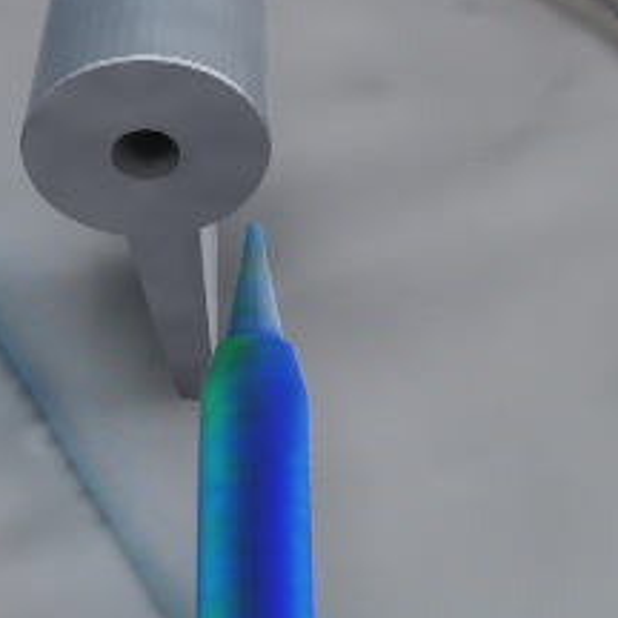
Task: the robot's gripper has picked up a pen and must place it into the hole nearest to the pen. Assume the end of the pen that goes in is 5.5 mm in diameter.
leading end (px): (253, 226)
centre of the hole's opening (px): (145, 155)
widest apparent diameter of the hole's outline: 70 px
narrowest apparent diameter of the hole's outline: 50 px
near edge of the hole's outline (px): (144, 129)
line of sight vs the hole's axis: 42 degrees
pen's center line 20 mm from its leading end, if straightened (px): (256, 360)
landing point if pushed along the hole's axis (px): (252, 157)
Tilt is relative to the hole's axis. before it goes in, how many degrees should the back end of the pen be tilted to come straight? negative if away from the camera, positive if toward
+4°
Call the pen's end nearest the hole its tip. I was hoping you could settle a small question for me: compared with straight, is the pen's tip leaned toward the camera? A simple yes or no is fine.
Yes
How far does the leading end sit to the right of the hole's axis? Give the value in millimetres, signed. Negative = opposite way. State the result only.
13.0
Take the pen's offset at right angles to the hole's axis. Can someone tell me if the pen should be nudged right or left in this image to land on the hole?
It should be nudged left.
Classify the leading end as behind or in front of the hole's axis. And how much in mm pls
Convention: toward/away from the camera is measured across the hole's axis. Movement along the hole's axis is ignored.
0.2 mm behind
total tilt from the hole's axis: 4 degrees
